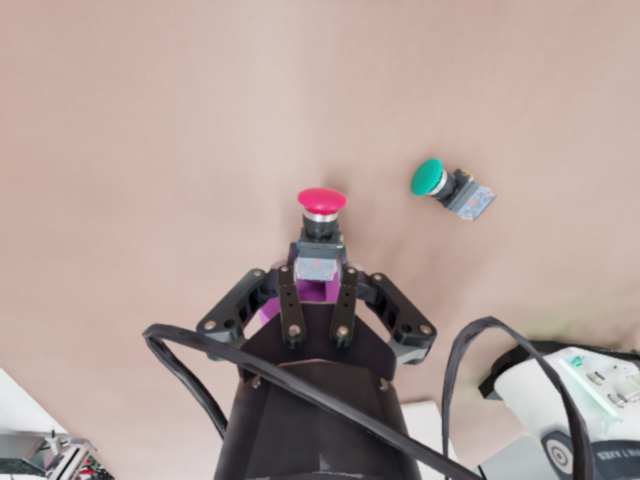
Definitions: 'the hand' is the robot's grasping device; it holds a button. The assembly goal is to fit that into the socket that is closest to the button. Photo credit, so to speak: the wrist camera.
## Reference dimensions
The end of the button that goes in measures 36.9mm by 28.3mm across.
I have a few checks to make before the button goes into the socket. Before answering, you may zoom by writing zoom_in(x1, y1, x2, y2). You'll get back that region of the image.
zoom_in(210, 160, 380, 330)
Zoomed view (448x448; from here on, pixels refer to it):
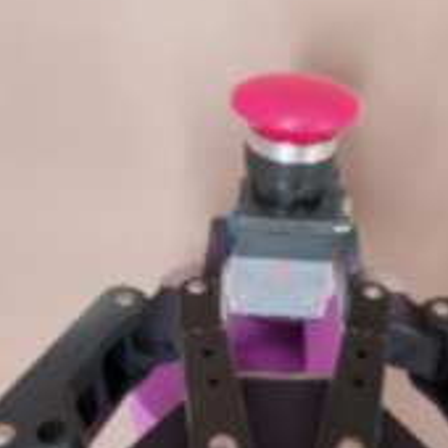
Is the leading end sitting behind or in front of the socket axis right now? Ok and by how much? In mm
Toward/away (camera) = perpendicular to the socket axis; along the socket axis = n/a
in front, 9.6 mm
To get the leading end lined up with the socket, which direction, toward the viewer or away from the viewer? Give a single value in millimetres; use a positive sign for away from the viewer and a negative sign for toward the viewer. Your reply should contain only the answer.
+9.6
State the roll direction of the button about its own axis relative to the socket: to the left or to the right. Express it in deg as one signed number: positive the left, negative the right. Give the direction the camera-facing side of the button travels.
-1
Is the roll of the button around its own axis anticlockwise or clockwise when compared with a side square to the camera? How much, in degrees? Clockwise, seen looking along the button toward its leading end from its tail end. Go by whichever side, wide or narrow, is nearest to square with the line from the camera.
anticlockwise, 4°
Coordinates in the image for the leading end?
[275, 295]
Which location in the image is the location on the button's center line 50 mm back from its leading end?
[288, 174]
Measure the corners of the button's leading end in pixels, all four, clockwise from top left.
[233, 270], [316, 275], [321, 324], [229, 319]
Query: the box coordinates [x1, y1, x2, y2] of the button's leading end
[229, 270, 321, 324]
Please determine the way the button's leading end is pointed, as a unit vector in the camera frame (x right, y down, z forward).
[-0.09, 0.86, 0.51]
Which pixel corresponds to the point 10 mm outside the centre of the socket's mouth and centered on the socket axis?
[260, 326]
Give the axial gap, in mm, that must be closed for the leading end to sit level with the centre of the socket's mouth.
33.9 mm
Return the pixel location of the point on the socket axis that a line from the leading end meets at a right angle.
[264, 278]
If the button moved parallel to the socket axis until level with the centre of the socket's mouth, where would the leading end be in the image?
[268, 362]
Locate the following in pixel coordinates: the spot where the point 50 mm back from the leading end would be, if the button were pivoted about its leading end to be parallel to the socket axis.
[289, 175]
